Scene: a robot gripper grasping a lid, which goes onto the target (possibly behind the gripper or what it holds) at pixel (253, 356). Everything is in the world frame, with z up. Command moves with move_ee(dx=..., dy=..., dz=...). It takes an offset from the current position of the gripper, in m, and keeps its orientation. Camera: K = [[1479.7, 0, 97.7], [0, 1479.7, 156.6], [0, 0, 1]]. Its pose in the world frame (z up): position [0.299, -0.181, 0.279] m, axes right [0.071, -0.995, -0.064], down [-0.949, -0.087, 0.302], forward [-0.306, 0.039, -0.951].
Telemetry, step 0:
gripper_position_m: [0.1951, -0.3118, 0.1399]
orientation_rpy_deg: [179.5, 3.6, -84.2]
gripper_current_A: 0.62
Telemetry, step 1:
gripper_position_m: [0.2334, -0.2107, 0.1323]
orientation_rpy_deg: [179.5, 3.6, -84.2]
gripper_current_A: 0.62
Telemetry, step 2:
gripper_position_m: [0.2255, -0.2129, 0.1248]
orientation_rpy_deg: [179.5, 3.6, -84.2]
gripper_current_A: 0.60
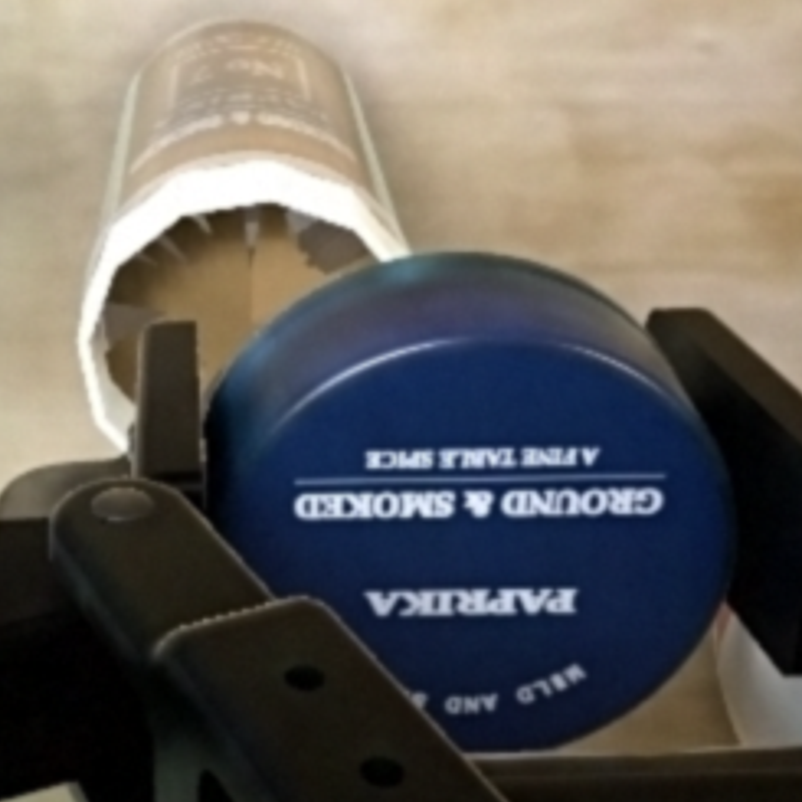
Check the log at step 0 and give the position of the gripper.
[0.1951, -0.3118, 0.1399]
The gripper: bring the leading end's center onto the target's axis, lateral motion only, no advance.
move_ee(dx=-0.0050, dy=0.0179, dz=0.0000)
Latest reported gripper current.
0.60 A
